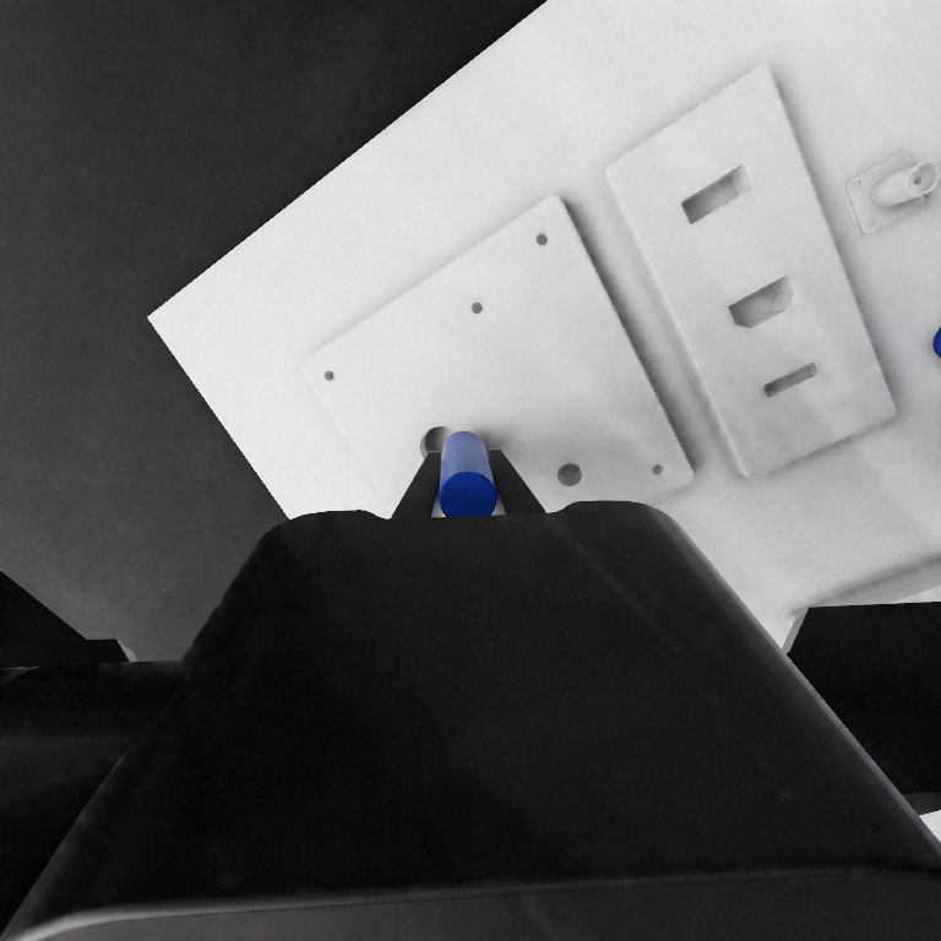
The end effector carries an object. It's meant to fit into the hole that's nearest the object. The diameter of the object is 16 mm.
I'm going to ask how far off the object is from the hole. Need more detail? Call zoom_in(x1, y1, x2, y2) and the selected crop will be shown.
zoom_in(400, 370, 560, 530)
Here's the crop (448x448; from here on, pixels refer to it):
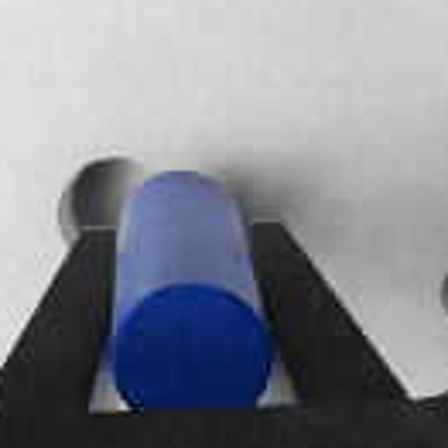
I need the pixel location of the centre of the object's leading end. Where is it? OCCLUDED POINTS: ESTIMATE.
(179, 227)
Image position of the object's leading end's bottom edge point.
(179, 284)
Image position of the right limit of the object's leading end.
(239, 227)
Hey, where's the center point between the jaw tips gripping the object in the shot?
(171, 255)
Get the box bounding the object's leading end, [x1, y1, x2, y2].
[119, 169, 239, 284]
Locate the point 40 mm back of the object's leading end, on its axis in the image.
(188, 330)
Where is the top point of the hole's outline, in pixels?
(118, 157)
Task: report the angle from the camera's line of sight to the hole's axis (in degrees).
19 degrees
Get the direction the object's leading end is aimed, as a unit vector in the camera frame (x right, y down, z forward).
[-0.04, -0.31, 0.95]
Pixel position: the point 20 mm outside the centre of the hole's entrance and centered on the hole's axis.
(89, 260)
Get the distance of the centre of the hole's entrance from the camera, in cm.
18.2 cm
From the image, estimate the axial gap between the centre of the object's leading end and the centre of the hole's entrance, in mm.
4.7 mm
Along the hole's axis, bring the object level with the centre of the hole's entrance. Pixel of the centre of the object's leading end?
(184, 218)
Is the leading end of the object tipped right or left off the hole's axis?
left
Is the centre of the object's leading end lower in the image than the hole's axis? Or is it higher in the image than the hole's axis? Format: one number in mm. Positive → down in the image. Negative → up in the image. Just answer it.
-0.4
